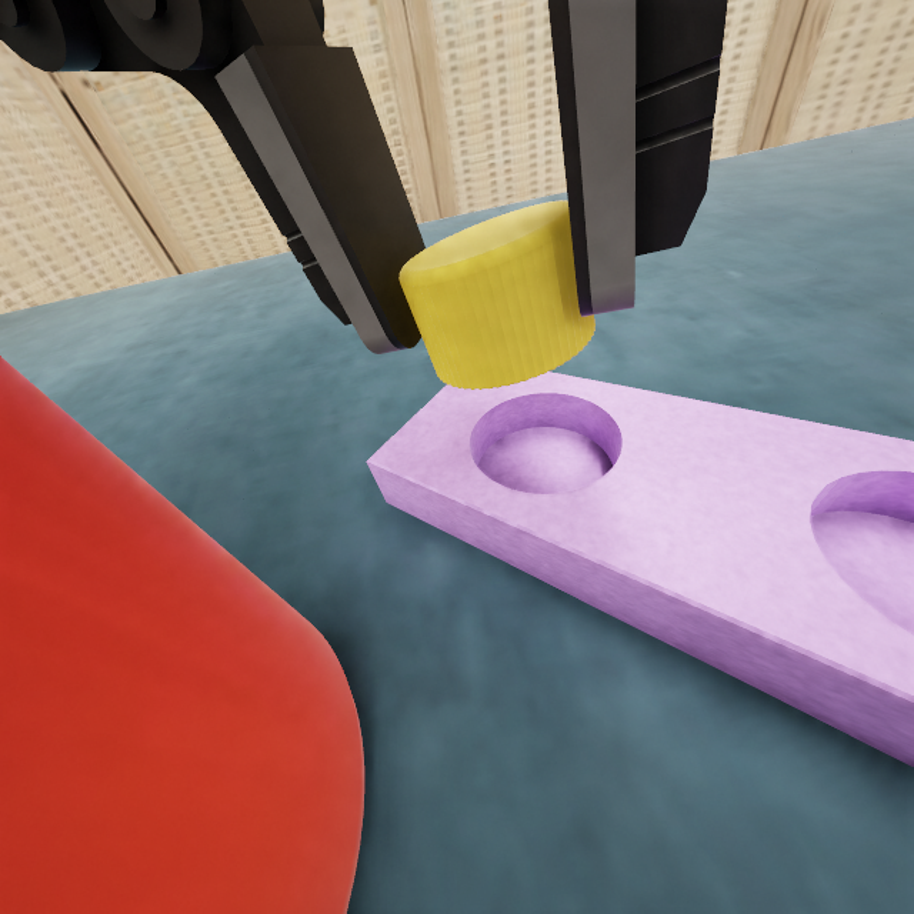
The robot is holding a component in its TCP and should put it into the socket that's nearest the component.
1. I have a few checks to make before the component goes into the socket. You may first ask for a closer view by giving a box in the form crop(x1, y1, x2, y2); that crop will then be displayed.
crop(350, 180, 710, 540)
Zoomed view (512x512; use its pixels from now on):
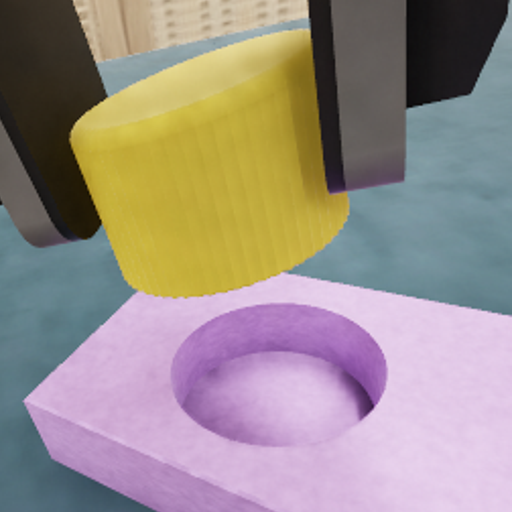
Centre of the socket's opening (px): (273, 365)
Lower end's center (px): (229, 235)
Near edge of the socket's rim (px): (280, 446)
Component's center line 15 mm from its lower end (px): (197, 114)
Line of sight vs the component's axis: 66 degrees
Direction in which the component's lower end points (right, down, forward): [0.33, 0.73, 0.60]
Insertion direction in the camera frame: [0.17, 0.70, 0.69]
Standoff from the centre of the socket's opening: 21.4 mm
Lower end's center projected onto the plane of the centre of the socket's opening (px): (238, 358)
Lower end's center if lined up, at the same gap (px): (272, 238)
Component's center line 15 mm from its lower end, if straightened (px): (220, 111)

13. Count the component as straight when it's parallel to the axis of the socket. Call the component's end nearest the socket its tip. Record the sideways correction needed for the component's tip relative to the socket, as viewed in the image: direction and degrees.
Left, 10°

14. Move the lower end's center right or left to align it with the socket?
Right

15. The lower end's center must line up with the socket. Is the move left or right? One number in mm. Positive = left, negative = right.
-5.4

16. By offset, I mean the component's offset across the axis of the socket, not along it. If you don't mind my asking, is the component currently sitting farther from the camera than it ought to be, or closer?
farther

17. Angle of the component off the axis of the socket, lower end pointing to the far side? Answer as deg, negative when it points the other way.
-4

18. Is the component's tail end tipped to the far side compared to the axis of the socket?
Yes
